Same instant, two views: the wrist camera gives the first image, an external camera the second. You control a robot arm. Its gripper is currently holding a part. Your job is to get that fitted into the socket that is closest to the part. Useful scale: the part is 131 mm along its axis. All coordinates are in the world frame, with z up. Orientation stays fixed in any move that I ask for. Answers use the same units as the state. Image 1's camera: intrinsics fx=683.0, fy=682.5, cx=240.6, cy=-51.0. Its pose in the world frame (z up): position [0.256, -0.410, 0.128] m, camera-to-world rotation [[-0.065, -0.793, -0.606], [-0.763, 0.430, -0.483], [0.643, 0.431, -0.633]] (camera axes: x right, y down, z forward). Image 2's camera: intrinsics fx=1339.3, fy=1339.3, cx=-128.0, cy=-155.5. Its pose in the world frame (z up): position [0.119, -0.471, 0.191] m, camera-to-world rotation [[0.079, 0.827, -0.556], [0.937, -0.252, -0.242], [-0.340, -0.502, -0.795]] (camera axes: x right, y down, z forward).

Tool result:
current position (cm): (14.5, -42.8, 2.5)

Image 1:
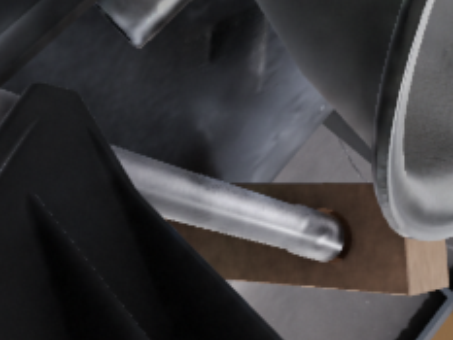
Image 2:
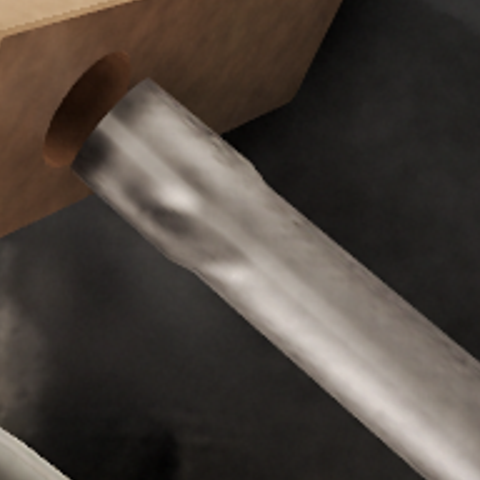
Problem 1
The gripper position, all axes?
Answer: (14.5, -42.8, 2.5)
